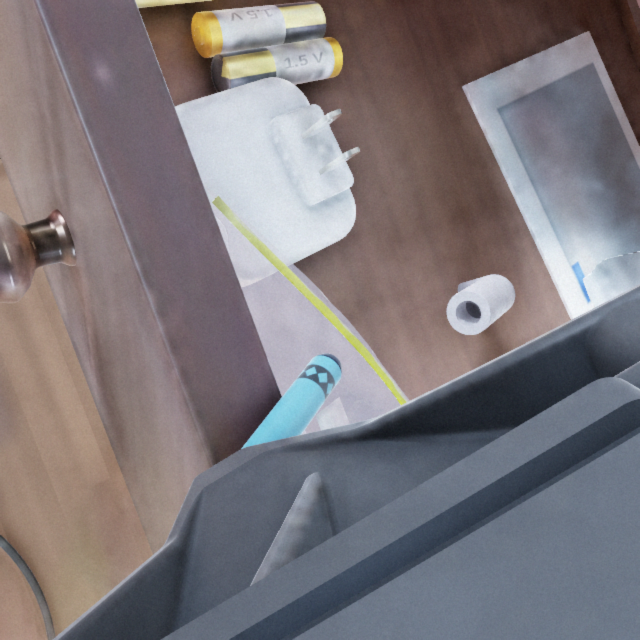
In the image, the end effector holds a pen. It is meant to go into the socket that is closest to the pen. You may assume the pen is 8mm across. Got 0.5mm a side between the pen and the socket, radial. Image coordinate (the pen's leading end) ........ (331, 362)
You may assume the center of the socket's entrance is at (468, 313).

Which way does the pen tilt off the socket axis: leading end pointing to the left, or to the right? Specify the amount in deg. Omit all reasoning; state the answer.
2° left
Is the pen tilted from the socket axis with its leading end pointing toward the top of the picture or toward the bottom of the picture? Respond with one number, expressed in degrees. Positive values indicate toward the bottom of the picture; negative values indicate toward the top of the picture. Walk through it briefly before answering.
Leading end at (331, 362)
20 mm back along its center line: (290, 416)
If it were straight, that would be at (284, 389)
The difference has a component of 28.8 px toward the bottom of the picture
At about 4.49 px/mm, that's 28.8 / 4.49 = 6.4 mm
Its rear end leans asin(6.4 / 20) = 19° that way, so its leading end points toward the top of the picture
Answer: -19
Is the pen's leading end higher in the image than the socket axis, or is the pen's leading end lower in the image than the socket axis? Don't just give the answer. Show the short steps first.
Leading end at (331, 362), socket at (468, 313)
Gap along the axis ≈ 88.6 mm
Pushed straight in, it lands at (452, 291)
Its miss has a component of 20.0 px toward the top of the picture
Scale that way ≈ 2.81 px/mm
Offset = 20.0 / 2.81 = 7.1 mm
Answer: Higher
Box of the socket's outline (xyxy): [455, 300, 480, 325]
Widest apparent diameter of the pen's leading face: 29 px
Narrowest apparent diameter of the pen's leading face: 21 px
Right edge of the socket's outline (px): (481, 314)
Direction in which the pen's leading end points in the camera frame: [0.44, -0.53, 0.73]
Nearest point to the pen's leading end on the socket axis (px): (353, 395)
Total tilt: 19°
